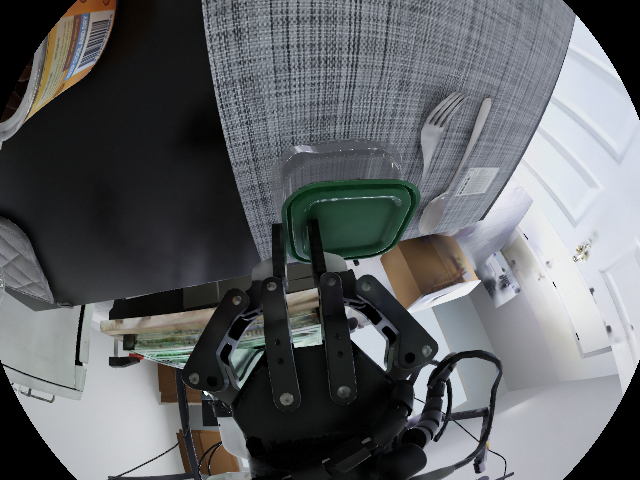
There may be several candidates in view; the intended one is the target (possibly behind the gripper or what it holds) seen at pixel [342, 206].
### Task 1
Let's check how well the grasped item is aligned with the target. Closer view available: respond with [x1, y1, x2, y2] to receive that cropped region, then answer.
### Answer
[220, 120, 430, 330]
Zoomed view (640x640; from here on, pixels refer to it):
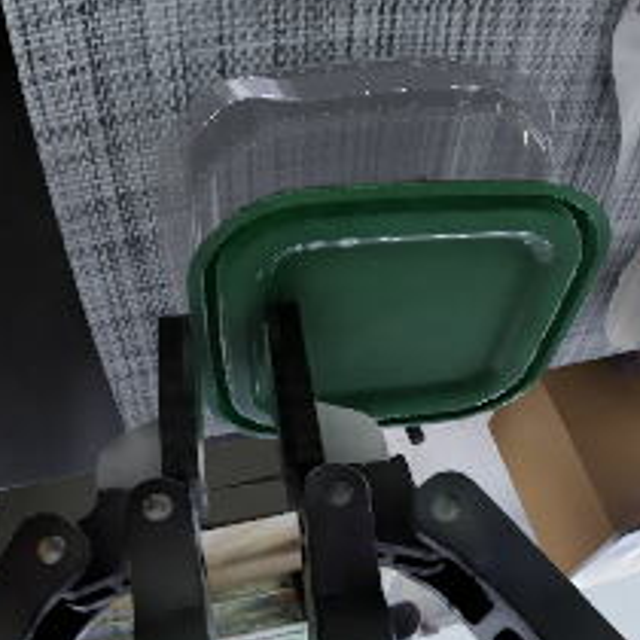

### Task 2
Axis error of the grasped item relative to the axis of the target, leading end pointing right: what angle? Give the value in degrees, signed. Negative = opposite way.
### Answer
+7

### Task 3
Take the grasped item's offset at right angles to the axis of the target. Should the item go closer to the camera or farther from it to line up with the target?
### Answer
Closer

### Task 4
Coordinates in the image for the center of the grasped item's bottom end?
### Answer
[392, 317]

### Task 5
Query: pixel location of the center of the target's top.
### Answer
[374, 262]

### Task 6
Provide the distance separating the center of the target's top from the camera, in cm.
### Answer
16.7 cm

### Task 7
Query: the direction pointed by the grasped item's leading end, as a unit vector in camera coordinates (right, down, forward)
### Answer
[-0.13, -0.83, 0.55]

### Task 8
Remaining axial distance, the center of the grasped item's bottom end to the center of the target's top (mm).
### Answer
12 mm

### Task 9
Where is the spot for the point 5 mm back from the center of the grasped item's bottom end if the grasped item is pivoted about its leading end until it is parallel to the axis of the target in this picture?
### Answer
[399, 334]

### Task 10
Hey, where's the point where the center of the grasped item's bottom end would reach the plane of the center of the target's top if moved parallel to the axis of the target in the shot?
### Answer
[376, 281]
